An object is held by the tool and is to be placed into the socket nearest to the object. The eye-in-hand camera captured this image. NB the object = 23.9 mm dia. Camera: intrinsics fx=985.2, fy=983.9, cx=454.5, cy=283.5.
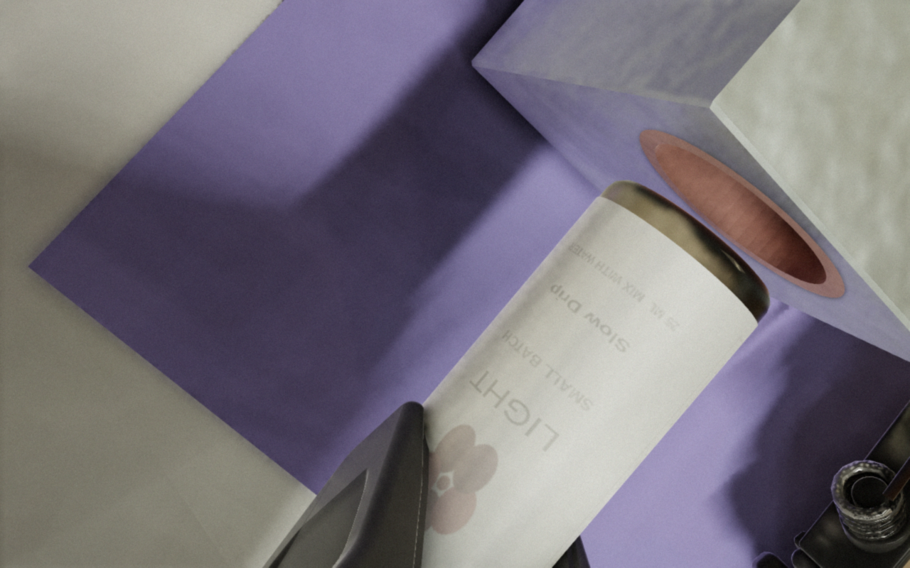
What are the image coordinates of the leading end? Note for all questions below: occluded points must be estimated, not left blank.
[695, 237]

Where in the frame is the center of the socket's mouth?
[737, 214]

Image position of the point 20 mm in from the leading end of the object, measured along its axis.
[586, 366]

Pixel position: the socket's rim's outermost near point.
[755, 195]

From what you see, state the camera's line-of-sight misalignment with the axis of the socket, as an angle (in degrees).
77

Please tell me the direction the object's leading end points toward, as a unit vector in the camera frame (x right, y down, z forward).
[0.64, -0.77, -0.03]

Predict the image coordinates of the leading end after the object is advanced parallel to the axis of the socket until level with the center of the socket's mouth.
[725, 202]

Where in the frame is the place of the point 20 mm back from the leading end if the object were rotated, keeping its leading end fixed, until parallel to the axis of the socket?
[584, 364]

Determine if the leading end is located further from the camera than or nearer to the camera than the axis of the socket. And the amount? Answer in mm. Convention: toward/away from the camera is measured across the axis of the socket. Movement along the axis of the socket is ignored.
1.0 mm nearer

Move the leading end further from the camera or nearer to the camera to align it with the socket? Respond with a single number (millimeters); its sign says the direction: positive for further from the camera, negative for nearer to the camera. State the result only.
1.0

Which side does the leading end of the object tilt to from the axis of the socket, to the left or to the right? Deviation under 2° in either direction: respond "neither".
neither

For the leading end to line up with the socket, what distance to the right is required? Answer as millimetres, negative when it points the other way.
1.9

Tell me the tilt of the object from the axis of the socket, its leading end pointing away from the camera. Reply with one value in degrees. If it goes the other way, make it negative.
-1
